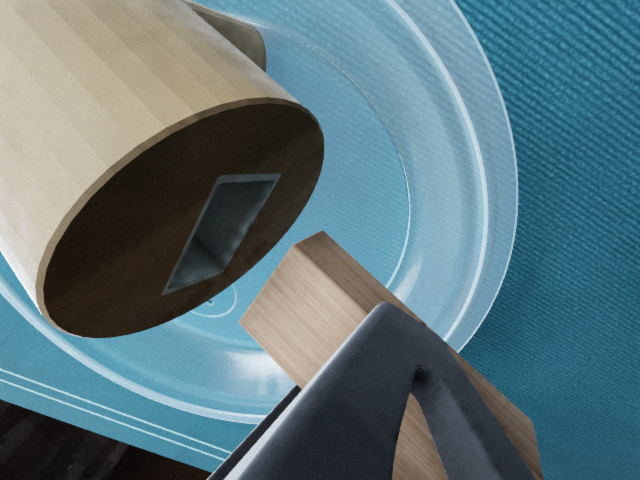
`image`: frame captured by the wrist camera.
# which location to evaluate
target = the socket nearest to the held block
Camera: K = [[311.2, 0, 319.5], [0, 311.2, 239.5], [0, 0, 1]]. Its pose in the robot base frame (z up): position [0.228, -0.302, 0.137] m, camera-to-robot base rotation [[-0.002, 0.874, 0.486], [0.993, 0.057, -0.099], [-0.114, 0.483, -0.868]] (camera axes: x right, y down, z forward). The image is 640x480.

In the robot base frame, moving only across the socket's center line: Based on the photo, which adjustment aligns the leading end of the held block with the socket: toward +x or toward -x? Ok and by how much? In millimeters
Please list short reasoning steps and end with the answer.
Move to the right ≈ -3.4 mm, along [-0.49, 0.66, -0.57]
Move further from the camera ≈ -9.7 mm, along [0.73, -0.06, -0.68]
x: -3.4 × -0.49 + -9.7 × 0.73 = -5.4 mm
=> 5.4 mm -x
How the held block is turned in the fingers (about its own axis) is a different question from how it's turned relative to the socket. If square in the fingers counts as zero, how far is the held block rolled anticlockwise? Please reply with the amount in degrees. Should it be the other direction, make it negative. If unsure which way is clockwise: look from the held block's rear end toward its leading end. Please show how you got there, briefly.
Across its leading end, its midline runs from [254, 310] to [308, 235]
Square in the fingers, that would run from [255, 309] to [308, 235]
So it's rolled about 1° clockwise
=> -1
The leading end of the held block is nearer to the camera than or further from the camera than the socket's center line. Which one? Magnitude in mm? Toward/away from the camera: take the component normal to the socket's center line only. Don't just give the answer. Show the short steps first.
Leading end at [279, 275], socket at [221, 235]
Gap along the axis ≈ 13.1 mm
Pushed straight in, it lands at [244, 238]
Its miss has a component of 17.7 px further from the camera
Scale that way ≈ 1.82 px/mm
Offset = 17.7 / 1.82 = 9.7 mm
=> 9.7 mm further
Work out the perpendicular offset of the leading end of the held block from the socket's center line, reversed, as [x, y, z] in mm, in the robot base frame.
[-5.4, -1.7, 8.6]
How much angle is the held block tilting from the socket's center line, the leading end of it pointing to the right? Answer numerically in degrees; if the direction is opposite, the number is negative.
-3
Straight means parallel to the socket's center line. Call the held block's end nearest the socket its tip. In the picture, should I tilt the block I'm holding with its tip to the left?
No
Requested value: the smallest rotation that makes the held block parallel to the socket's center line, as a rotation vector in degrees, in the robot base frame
[3, -2, 0]
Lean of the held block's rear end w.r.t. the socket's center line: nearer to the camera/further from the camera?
further
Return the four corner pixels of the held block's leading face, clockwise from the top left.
[291, 243], [322, 228], [270, 299], [236, 323]
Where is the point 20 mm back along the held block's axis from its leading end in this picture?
[340, 336]
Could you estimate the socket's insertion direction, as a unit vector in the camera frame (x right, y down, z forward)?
[-0.69, -0.69, 0.23]
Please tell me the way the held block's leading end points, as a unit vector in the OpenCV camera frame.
[-0.72, -0.67, 0.18]
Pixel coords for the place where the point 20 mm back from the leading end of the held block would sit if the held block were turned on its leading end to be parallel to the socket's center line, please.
[338, 339]
